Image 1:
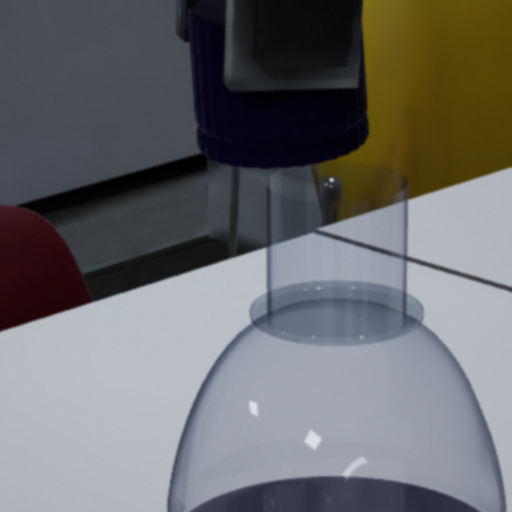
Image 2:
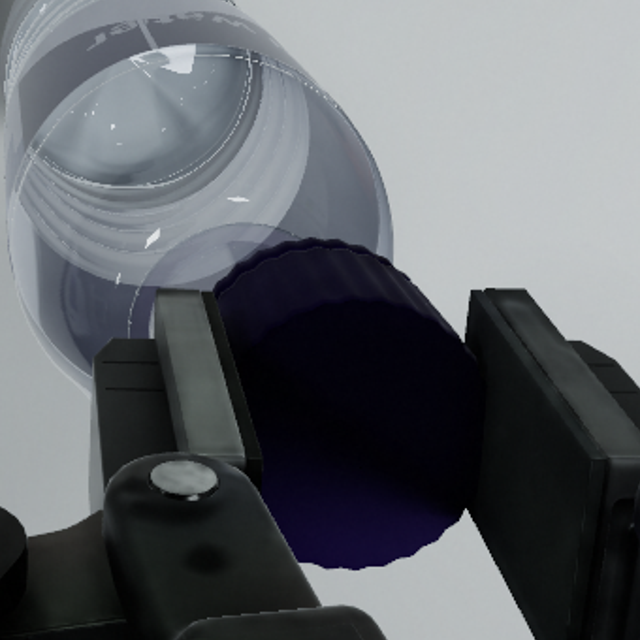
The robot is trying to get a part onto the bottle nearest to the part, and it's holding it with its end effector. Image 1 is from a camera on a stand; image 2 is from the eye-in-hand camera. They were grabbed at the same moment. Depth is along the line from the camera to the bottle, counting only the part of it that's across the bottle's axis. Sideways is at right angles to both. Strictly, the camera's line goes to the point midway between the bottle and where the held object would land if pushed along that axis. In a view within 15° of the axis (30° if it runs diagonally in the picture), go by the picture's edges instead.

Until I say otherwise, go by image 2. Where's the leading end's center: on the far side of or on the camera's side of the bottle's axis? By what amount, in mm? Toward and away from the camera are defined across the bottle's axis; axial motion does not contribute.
Camera's side, 7 mm

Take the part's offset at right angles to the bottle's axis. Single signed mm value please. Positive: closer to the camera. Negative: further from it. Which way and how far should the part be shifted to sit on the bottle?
-7

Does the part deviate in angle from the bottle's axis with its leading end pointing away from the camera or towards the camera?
Away

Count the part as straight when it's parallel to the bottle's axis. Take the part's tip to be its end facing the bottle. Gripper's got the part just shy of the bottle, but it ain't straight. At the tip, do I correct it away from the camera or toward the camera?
Toward

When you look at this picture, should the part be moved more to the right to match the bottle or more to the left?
left

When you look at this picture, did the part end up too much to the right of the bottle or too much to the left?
right
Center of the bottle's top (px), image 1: (336, 308)
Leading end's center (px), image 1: (283, 142)
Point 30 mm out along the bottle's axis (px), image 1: (337, 145)
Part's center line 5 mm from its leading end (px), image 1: (281, 114)
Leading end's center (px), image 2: (310, 358)
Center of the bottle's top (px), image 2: (240, 332)
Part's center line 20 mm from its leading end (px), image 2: (345, 420)
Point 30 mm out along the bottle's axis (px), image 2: (281, 427)
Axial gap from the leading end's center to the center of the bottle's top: 31 mm
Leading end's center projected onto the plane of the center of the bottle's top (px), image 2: (264, 271)
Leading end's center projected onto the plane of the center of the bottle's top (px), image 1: (284, 307)
